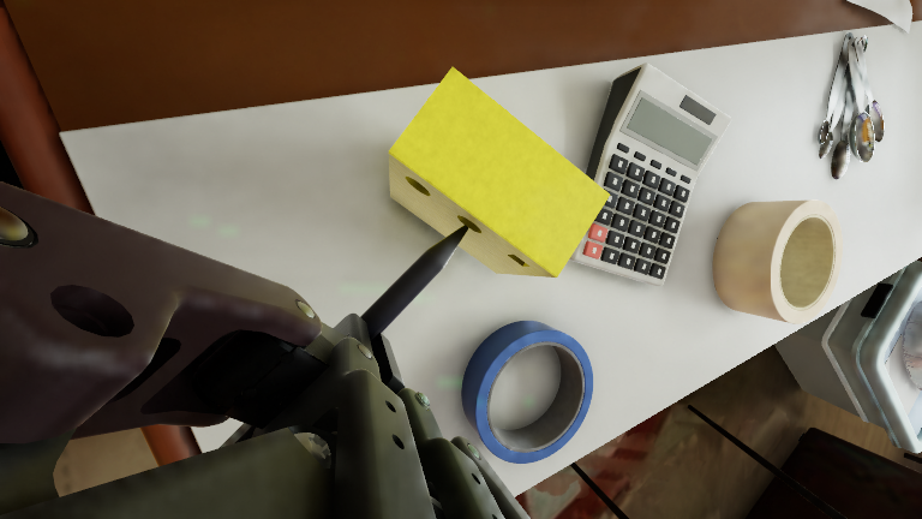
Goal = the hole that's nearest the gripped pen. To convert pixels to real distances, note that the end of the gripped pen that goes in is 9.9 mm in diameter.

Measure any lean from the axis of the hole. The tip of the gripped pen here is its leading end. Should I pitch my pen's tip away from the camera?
No.

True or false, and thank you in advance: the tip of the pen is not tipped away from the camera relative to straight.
False

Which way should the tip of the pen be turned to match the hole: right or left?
Left

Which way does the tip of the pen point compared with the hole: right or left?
Right

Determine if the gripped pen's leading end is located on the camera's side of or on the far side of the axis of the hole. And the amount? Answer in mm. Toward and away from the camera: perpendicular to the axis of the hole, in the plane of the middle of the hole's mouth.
Hard to tell from this view: probably between 6 mm to the camera's side and 5 mm to the far side. A closer look or another angle would help.

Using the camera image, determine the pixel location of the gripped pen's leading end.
(466, 227)

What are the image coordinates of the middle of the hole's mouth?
(469, 224)

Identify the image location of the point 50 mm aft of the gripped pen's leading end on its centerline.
(378, 317)

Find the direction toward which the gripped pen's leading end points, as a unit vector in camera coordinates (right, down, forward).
[0.66, -0.70, 0.27]

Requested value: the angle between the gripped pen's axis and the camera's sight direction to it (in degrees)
70°

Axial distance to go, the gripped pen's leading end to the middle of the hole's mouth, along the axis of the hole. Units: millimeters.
2 mm

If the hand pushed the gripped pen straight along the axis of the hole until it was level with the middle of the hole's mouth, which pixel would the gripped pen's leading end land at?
(469, 222)

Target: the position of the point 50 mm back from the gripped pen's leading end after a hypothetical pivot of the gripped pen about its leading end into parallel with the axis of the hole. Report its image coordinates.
(395, 329)
